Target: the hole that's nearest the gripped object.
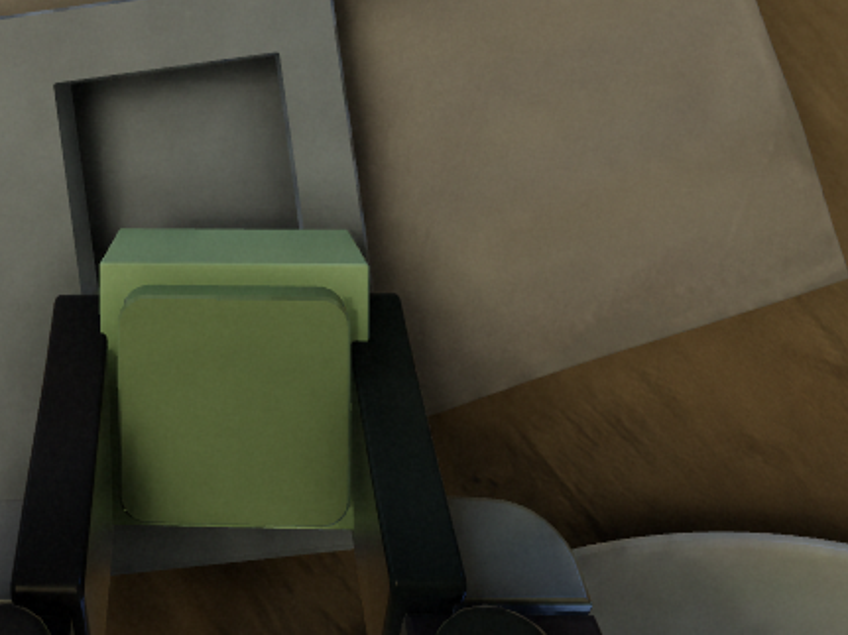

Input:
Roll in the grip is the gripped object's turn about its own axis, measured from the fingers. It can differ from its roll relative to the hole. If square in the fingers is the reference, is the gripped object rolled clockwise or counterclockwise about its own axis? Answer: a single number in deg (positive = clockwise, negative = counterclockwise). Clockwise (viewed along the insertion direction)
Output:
+1

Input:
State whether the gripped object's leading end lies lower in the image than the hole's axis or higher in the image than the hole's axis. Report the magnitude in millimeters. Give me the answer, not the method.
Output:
lower, 21.9 mm

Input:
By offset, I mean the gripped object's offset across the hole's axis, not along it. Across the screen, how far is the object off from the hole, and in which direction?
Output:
7.6 mm to the right

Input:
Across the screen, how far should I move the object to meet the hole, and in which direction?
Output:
7.6 mm to the left

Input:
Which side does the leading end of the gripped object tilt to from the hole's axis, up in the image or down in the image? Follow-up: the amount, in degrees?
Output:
up, 3 deg

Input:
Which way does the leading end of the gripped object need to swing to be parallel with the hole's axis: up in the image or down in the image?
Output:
down

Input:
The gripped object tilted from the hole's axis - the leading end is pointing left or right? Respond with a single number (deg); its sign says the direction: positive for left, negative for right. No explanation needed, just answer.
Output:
0

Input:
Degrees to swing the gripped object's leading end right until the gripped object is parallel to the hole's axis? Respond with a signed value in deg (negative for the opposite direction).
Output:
0

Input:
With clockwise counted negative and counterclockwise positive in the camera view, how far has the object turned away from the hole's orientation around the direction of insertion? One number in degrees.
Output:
-8°

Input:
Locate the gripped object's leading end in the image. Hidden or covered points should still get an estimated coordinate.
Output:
(233, 342)

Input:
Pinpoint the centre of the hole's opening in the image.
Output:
(181, 181)

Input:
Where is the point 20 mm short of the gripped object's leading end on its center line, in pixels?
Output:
(233, 398)

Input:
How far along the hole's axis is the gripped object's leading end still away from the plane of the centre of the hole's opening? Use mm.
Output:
Hard to tell when looking along the axis: probably 1 to 15 mm. A look from the side would help.

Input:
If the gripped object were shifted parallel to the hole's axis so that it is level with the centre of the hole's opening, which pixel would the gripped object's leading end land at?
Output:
(233, 333)
